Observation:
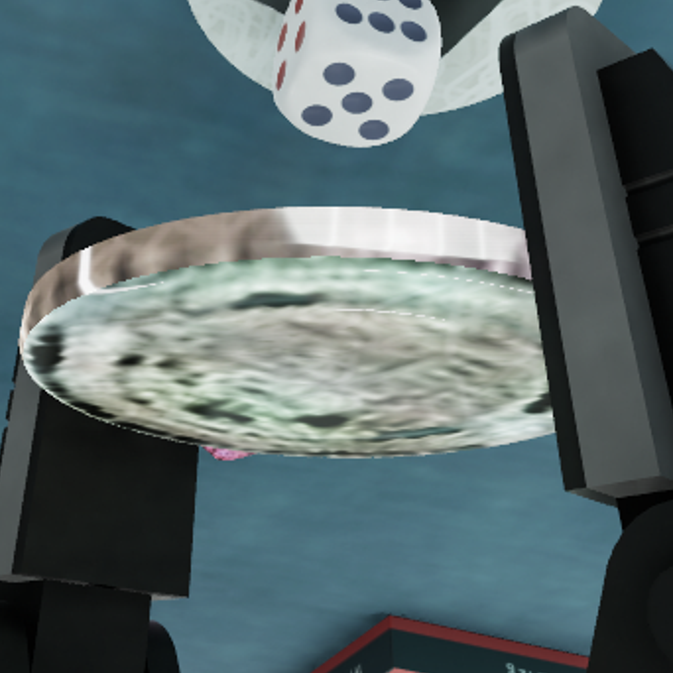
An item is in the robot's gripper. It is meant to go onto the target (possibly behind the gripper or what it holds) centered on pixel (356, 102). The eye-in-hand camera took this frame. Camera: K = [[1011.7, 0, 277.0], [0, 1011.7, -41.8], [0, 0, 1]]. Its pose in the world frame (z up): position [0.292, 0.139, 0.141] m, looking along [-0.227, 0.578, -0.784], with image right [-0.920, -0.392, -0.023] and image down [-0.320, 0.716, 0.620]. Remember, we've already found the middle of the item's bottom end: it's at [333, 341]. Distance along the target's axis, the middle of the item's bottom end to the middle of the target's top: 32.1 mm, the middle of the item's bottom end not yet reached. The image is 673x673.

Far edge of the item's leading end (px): [340, 424]
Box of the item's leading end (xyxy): [25, 207, 649, 424]
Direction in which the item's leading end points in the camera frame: [0.03, -0.78, 0.63]
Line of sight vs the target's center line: 46°
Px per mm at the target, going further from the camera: 5.7
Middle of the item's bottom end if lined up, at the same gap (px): [368, 342]
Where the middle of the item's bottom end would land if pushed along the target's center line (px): [327, 101]
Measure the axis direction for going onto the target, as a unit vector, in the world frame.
[0.00, 0.00, -1.00]
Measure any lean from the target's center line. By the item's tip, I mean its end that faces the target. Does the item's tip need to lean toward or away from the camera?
It needs to lean away from the camera.
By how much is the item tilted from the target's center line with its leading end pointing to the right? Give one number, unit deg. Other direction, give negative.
+1
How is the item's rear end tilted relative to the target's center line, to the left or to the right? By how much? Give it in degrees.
Left, 1°
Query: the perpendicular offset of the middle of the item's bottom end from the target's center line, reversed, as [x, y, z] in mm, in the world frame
[-3.2, -1.3, 0.0]
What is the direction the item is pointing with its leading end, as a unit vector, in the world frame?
[0.08, -0.20, -0.98]
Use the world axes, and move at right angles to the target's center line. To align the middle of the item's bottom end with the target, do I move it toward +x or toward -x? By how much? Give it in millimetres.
-x, 3 mm
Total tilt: 13°
